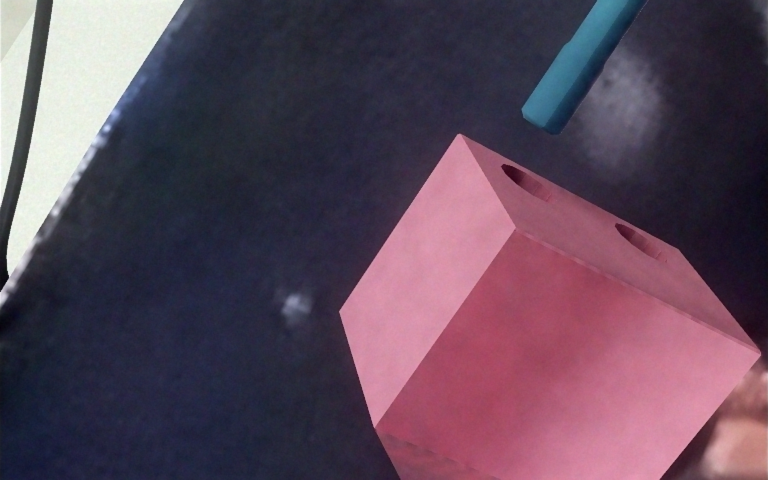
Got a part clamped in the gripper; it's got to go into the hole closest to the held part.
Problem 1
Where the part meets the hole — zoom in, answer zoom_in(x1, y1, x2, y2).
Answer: zoom_in(410, 0, 700, 290)
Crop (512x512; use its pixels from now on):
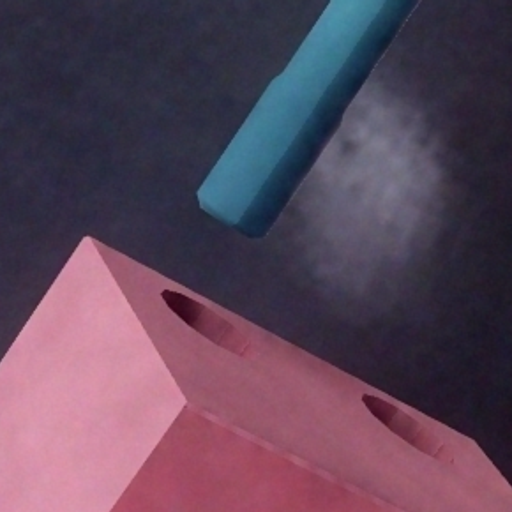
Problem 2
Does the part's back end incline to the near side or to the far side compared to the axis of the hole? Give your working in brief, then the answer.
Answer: If it were straight, the part would be seen about 80° from end-on
It's seen about 89° from end-on
Its back end leans 89 - 80 = 9° to the far side, so its leading end points to the near side
Final answer: far side
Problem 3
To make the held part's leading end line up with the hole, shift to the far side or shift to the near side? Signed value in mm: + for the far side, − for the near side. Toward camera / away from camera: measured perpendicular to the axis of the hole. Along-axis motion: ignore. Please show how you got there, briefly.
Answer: Leading end at (225, 223), hole at (209, 324)
Gap along the axis ≈ 10.8 mm
Pushed straight in, it lands at (180, 288)
Its miss has a component of 12.4 px to the far side
Scale that way ≈ 1.64 px/mm
Offset = 12.4 / 1.64 = 7.6 mm
Final answer: -7.6
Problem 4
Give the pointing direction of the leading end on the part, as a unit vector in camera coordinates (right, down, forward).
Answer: [-0.55, 0.82, 0.16]
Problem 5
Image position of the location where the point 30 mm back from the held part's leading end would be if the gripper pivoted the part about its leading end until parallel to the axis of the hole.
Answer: (355, 35)
